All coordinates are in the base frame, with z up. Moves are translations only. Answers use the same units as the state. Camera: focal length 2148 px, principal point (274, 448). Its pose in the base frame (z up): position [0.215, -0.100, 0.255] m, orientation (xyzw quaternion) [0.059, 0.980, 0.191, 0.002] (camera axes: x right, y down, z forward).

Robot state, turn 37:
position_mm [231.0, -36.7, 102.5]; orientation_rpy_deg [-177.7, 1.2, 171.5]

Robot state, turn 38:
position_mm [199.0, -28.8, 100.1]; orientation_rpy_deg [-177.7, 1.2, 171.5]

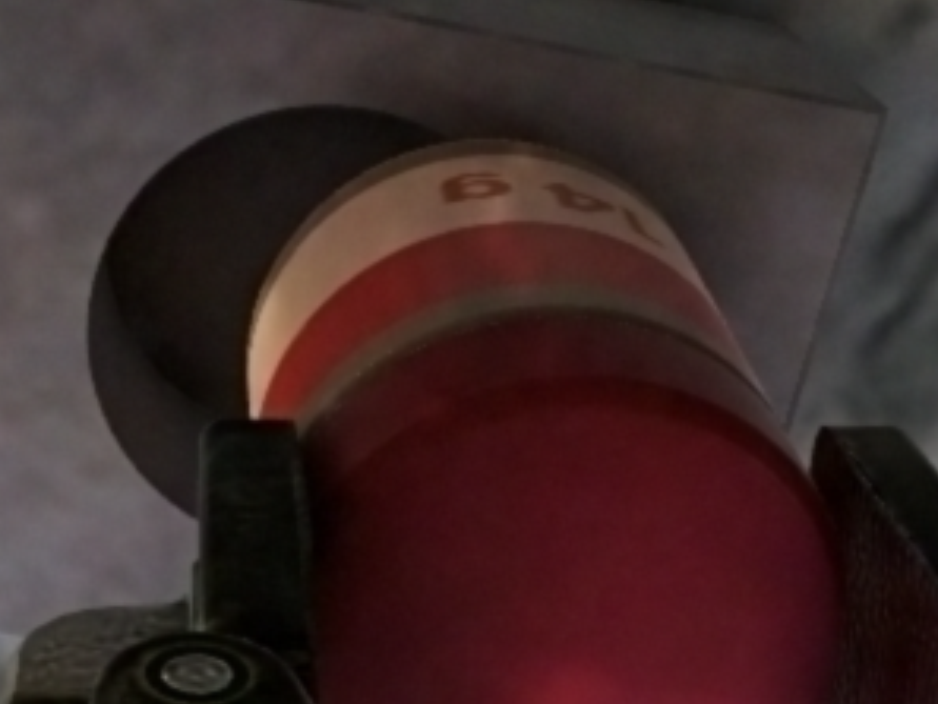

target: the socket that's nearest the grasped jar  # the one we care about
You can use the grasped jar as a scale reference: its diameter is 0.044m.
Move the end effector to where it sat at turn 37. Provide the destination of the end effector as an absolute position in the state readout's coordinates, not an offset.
[231.0, -36.7, 102.5]
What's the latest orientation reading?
[-177.7, 1.2, 171.5]
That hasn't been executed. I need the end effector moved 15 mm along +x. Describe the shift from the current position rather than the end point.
[15.0, 0.0, 0.0]
